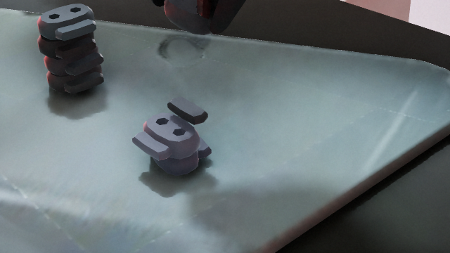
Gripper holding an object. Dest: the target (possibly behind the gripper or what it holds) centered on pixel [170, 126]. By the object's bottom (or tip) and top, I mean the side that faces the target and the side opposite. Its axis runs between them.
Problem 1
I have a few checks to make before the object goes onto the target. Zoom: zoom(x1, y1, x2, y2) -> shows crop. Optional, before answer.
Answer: zoom(70, 0, 310, 240)
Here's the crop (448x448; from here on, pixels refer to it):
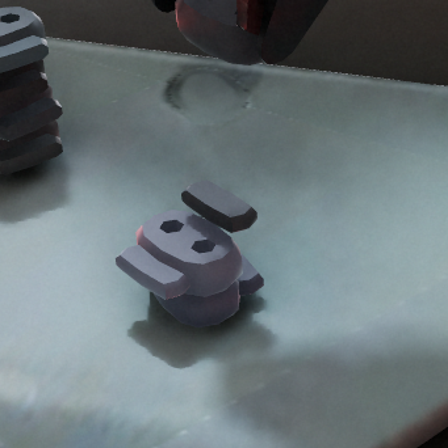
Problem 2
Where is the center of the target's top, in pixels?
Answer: (186, 236)
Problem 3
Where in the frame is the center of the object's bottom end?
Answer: (232, 40)
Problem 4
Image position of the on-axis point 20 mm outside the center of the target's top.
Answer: (178, 140)
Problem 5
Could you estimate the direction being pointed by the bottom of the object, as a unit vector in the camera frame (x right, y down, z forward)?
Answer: [0.03, 0.81, 0.58]
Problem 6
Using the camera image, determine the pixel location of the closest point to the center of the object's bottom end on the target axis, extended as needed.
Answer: (172, 65)
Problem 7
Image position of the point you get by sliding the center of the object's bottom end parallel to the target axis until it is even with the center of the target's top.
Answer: (242, 208)
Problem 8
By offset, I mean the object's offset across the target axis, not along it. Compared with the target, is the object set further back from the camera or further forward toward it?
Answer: Further back
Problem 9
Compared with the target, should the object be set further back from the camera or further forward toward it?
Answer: Further forward
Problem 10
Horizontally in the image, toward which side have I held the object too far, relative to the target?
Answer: The right.
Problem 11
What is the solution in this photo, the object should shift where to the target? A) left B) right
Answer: A
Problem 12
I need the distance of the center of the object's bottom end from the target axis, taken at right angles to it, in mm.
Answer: 12.9
